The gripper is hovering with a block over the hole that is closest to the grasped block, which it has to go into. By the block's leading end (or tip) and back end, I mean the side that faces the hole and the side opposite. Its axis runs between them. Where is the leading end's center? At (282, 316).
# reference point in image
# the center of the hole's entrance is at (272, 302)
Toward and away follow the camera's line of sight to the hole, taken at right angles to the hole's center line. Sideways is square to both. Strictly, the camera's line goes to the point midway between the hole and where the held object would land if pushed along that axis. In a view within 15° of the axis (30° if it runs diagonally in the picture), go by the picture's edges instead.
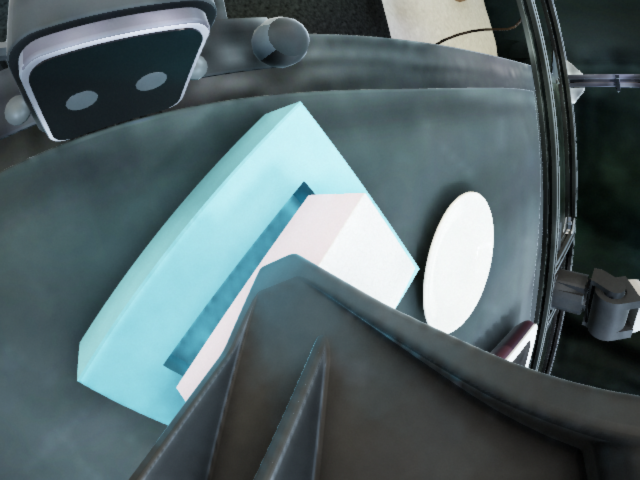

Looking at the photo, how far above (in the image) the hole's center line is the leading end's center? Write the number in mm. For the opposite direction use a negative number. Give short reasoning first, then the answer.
Leading end at (282, 316), hole at (272, 302)
Gap along the axis ≈ 5.2 mm
Pushed straight in, it lands at (273, 310)
Its miss has a component of 6.5 px down in the image
Scale that way ≈ 3.1 px/mm
Offset = 6.5 / 3.1 = 2.1 mm
So: -2.1
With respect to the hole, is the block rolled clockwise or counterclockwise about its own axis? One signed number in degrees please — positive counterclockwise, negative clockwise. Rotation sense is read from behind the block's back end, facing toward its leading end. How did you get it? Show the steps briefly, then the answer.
Across its leading end, its midline runs from (221, 409) to (337, 229)
Matched to the hole, that would run from (222, 409) to (337, 229)
So it's rolled about 0°
So: 0
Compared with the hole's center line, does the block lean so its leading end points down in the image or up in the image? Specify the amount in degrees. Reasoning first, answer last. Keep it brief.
Leading end at (282, 316)
10 mm back along its center line: (301, 325)
If it were straight, that would be at (299, 328)
The difference has a component of 3.5 px up in the image
At about 3.48 px/mm, that's 3.5 / 3.48 = 1.0 mm
Its back end leans asin(1.0 / 10) = 6° that way, so its leading end points down in the image
So: 6 degrees down
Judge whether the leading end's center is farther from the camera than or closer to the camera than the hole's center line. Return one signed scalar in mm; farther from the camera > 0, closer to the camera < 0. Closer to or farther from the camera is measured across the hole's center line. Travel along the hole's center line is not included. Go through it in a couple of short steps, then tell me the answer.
Leading end at (282, 316), hole at (272, 302)
Gap along the axis ≈ 5.2 mm
Pushed straight in, it lands at (273, 310)
Its miss has a component of 5.6 px farther from the camera
Scale that way ≈ 2.56 px/mm
Offset = 5.6 / 2.56 = 2.2 mm
So: +2.2
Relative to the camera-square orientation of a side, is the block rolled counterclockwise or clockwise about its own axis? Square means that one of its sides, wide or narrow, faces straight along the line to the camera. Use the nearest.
Clockwise
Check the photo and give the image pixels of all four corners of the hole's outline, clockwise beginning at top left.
(304, 180), (361, 249), (248, 407), (162, 365)
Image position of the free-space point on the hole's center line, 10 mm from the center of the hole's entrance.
(289, 312)
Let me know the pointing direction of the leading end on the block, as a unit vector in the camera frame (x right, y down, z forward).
[-0.65, -0.08, 0.75]
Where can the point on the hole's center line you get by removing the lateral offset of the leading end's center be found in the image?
(280, 307)
